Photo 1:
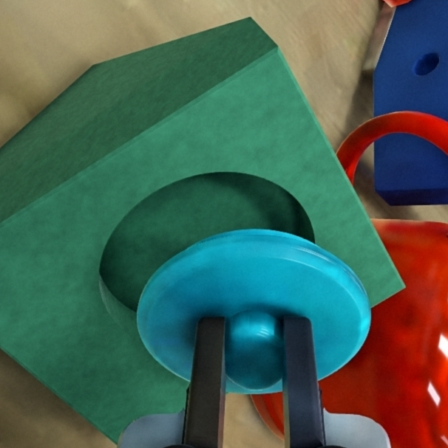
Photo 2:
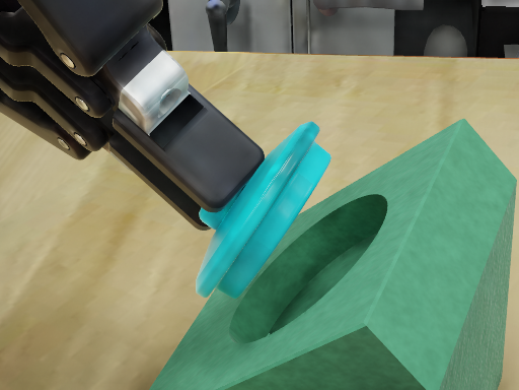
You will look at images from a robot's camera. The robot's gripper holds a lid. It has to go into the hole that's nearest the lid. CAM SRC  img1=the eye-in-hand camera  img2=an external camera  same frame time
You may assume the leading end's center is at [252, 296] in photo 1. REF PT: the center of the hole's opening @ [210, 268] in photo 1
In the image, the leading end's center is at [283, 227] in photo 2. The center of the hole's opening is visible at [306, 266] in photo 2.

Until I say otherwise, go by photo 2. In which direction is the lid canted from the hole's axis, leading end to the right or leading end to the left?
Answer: Right
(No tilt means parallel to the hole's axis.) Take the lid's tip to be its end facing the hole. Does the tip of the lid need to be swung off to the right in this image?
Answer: No.
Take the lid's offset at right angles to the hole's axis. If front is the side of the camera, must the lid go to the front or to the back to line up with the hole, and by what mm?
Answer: To the back, 7.3 mm.
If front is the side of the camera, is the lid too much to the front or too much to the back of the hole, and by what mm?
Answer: Too much to the front, 7.3 mm.
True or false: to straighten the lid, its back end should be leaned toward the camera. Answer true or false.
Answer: true
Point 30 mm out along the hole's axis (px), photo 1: [237, 342]
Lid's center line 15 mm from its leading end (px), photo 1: [253, 342]
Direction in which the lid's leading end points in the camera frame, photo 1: [0.00, -0.67, 0.75]
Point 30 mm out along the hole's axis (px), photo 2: [235, 191]
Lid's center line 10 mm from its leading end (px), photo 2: [253, 207]
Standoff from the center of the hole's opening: 14.7 mm
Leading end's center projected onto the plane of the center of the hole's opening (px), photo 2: [318, 265]
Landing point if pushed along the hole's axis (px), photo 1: [238, 263]
